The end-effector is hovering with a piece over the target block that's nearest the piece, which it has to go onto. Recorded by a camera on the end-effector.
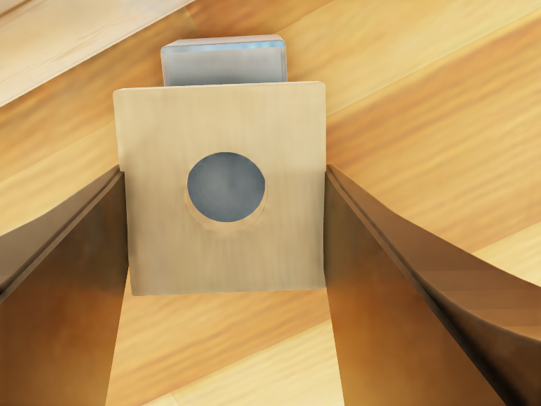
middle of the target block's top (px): (231, 169)
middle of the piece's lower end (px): (225, 185)
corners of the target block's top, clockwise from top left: (157, 47), (285, 39), (296, 275), (184, 282)
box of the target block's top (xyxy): [157, 39, 296, 282]
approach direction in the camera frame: [-0.03, -0.32, 0.95]
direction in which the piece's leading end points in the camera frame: [-0.06, -0.24, 0.97]
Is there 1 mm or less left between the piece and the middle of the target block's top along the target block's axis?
no
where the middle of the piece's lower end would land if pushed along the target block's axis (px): (228, 167)
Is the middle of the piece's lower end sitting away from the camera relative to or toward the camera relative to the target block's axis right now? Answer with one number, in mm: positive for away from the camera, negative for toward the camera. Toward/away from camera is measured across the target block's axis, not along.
-0.2
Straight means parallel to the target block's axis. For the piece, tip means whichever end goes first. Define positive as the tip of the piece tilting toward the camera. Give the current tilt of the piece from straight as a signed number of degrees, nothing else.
-5
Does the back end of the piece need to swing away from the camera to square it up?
Yes
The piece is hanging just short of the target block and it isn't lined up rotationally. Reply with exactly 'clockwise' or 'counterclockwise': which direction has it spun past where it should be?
clockwise
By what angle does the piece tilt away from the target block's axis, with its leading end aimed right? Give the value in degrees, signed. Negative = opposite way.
-1
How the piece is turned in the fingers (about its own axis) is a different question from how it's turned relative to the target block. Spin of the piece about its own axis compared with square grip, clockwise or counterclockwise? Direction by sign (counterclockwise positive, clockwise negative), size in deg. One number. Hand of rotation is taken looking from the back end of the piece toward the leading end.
2
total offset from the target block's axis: 1.0 mm
